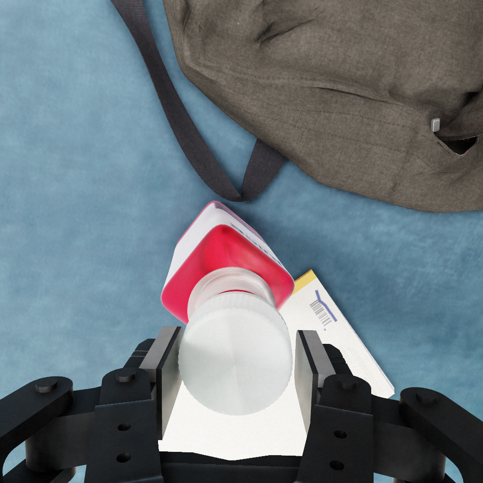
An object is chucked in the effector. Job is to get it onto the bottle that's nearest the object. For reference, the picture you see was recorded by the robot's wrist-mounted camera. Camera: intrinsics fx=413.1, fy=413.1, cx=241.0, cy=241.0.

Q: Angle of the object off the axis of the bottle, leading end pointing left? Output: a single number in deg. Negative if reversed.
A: -7
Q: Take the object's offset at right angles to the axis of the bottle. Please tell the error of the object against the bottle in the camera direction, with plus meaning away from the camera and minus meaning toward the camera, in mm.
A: +1.7 mm
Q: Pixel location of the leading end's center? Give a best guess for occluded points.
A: [237, 341]
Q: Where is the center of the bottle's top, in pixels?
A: [235, 327]
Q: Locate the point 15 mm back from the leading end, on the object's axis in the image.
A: [236, 359]
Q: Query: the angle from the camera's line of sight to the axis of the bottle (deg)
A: 23°
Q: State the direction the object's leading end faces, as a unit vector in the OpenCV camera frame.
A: [0.02, -0.19, 0.98]
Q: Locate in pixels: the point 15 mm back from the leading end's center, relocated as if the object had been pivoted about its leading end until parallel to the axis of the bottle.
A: [241, 360]
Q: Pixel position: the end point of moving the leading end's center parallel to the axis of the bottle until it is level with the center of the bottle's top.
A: [235, 331]
